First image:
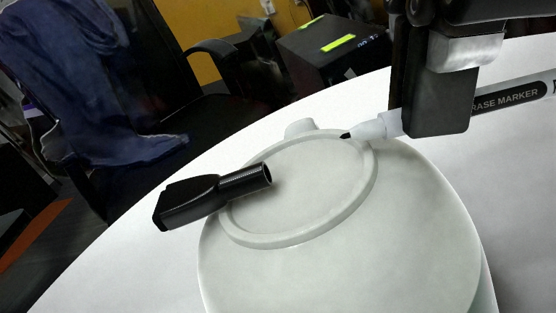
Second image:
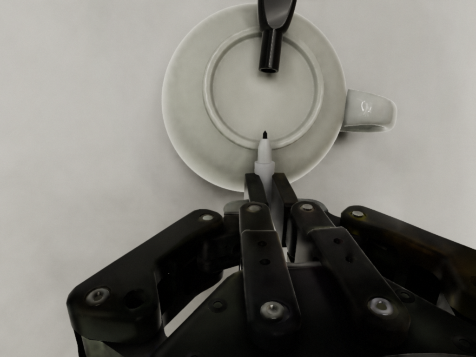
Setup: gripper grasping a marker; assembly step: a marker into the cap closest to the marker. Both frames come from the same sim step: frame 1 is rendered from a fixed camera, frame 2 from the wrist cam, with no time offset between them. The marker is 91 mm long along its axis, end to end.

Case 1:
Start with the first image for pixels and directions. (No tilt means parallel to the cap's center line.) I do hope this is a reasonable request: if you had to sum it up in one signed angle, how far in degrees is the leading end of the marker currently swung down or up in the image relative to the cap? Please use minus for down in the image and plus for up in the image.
+6°
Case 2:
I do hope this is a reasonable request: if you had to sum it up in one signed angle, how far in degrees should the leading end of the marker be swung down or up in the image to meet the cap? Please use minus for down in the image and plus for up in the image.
-6°
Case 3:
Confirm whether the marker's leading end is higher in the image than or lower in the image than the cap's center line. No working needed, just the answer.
higher
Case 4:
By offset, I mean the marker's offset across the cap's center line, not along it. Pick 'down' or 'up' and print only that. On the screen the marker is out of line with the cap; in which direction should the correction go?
down
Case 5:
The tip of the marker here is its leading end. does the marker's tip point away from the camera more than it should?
no
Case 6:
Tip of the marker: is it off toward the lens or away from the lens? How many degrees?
Toward the lens, 12°
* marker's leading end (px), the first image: [339, 137]
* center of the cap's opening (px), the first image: [267, 173]
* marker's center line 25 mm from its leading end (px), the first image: [406, 120]
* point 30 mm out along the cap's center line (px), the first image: [343, 146]
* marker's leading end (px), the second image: [265, 130]
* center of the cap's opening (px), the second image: [268, 70]
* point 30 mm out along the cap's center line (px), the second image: [261, 131]
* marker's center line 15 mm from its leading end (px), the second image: [264, 160]
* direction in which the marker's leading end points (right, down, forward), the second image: [0.00, -0.97, -0.26]
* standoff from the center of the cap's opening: 29.7 mm
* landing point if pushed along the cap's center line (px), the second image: [272, 69]
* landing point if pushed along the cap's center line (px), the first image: [264, 165]
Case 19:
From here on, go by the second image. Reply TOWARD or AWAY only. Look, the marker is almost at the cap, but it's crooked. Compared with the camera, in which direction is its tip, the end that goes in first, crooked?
TOWARD
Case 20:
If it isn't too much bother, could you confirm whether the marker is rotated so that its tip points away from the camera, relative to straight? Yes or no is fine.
No
